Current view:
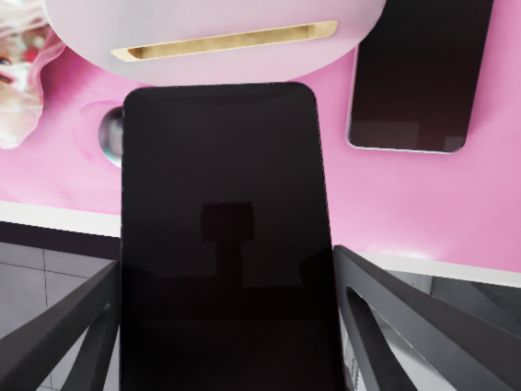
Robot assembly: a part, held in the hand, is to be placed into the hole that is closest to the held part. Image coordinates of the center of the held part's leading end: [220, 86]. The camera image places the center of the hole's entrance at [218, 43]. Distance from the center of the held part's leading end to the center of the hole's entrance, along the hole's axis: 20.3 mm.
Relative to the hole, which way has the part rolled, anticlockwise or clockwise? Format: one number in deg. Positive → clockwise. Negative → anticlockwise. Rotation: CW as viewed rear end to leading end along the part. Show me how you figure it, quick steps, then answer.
Across its leading end, its midline runs from [135, 89] to [304, 83]
Matched to the hole, that would run from [141, 96] to [307, 75]
So it's rolled about 11° clockwise
Answer: 11
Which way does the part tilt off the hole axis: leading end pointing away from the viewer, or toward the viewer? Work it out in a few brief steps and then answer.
If it were straight, the part would be seen about 71° from end-on
It's seen about 64° from end-on
Its rear end leans 71 - 64 = 7° toward the viewer, so its leading end points away from the viewer
Answer: away
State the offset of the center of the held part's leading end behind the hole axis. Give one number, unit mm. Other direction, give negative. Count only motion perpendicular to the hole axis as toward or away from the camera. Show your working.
Leading end at [220, 86], hole at [218, 43]
Gap along the axis ≈ 20.3 mm
Pushed straight in, it lands at [218, 40]
Its miss has a component of 3.4 px toward the viewer
Scale that way ≈ 1.15 px/mm
Offset = 3.4 / 1.15 = 3.0 mm
Answer: -3.0
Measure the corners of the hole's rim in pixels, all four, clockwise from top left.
[124, 49], [318, 23], [315, 37], [137, 59]
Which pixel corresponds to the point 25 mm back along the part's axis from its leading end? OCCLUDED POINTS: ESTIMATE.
[222, 143]
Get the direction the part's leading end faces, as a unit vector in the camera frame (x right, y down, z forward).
[-0.05, -0.99, 0.16]
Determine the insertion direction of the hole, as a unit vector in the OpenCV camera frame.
[-0.04, -1.00, 0.05]
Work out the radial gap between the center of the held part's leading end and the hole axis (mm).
3.0
